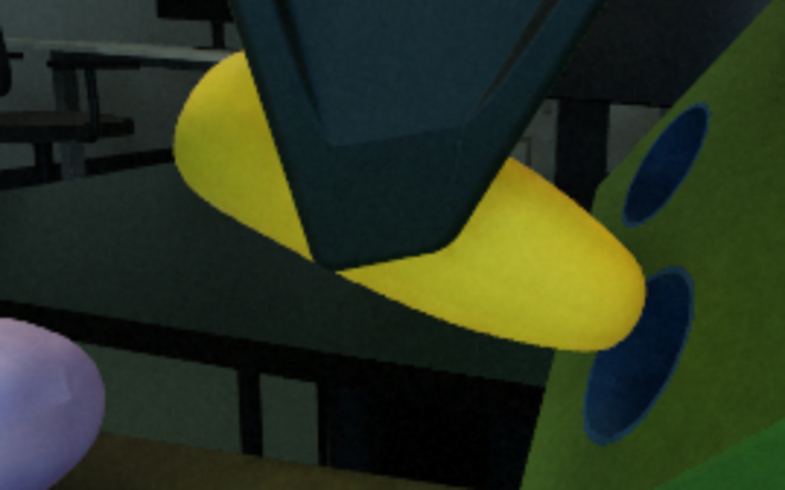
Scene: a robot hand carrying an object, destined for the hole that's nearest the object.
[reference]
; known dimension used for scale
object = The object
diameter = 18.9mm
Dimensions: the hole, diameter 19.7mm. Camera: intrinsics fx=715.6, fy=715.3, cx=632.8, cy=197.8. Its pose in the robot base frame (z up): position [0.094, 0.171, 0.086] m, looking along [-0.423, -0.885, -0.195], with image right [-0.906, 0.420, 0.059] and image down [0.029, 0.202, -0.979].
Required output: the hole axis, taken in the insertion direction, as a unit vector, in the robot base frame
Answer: [-0.85, 0.17, -0.50]
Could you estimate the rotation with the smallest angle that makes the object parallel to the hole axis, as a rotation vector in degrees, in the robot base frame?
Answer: [-4, -3, 5]
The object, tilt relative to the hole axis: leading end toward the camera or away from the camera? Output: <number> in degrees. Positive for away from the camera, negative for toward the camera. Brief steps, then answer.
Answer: If it were straight, the object would be seen about 68° from end-on
It's seen about 74° from end-on
Its back end leans 74 - 68 = 6° away from the camera, so its leading end points toward the camera
Answer: -6
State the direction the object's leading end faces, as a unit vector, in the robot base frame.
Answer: [-0.86, 0.28, -0.43]
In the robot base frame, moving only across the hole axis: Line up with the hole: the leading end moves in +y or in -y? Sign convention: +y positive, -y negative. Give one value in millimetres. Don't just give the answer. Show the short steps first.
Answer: Move down in the image ≈ 3.4 mm, along [0.52, 0.12, -0.85]
Move away from the camera ≈ -0.8 mm, along [-0.09, -0.98, -0.19]
y: 3.4 × 0.12 + -0.8 × -0.98 = 1.2 mm
Answer: 1.2
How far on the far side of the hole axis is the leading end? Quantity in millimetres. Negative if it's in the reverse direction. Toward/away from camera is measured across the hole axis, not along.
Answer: 0.8
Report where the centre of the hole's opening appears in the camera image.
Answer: (635, 351)
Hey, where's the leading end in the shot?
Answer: (636, 316)
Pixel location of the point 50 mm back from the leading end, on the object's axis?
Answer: (199, 102)
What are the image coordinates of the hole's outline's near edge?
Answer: (670, 372)
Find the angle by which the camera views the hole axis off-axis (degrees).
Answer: 66°
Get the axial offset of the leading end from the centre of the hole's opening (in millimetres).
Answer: 1.5 mm
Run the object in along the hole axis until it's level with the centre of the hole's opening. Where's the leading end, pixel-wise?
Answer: (647, 322)
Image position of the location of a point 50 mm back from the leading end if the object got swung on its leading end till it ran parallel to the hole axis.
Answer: (194, 73)
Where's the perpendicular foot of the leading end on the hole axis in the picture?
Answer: (624, 345)
